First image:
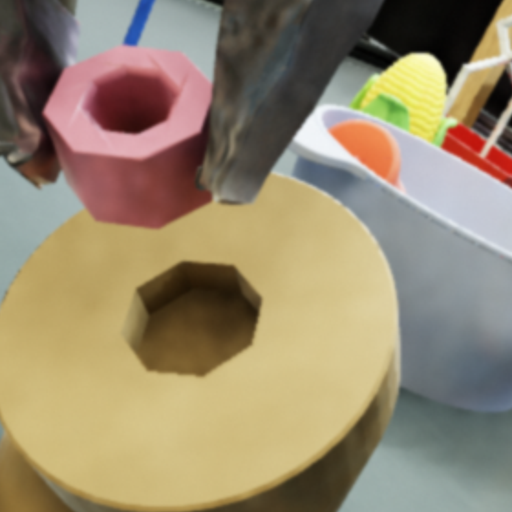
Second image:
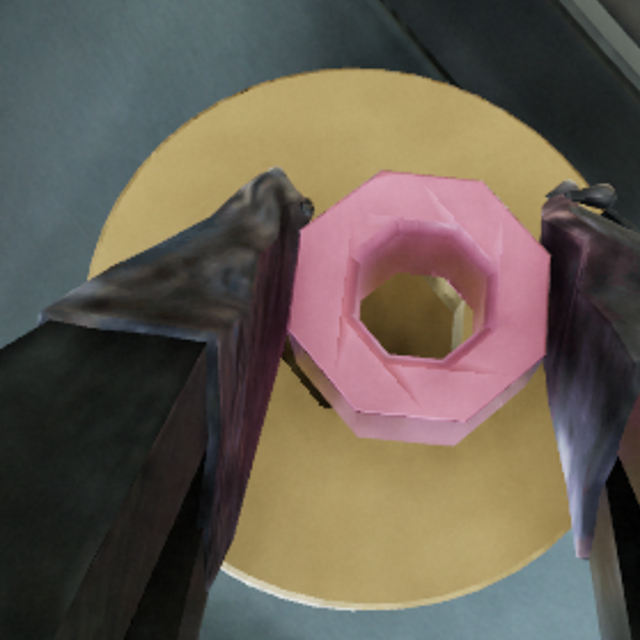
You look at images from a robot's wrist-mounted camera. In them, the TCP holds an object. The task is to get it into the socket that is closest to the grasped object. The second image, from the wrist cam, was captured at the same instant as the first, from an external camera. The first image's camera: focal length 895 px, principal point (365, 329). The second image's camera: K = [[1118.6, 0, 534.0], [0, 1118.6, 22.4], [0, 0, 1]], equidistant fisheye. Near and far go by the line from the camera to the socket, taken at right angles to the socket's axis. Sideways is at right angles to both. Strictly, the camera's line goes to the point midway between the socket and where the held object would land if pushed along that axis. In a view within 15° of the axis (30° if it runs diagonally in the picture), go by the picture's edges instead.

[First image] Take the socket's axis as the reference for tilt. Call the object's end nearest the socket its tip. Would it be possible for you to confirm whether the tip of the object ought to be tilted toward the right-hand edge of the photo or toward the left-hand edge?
It ought to be tilted toward the right-hand edge.
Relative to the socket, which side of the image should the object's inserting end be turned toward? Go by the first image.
Right
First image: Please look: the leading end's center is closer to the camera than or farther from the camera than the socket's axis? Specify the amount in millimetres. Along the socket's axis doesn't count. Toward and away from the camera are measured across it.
Farther, 7 mm
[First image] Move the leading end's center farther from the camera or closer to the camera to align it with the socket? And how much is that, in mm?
Closer, 7 mm
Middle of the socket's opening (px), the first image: (192, 316)
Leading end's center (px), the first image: (148, 171)
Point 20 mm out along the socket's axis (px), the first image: (159, 234)
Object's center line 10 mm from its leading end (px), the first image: (134, 116)
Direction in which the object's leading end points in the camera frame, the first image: [-0.03, 0.55, 0.83]
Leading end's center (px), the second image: (414, 331)
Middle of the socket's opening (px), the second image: (370, 320)
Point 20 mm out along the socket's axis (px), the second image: (390, 266)
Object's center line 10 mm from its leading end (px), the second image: (419, 302)
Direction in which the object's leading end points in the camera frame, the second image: [-0.14, 0.49, 0.86]
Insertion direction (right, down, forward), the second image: [-0.23, 0.50, 0.84]
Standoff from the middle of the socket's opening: 24 mm
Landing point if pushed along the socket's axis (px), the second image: (385, 386)
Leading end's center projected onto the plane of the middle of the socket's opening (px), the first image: (188, 277)
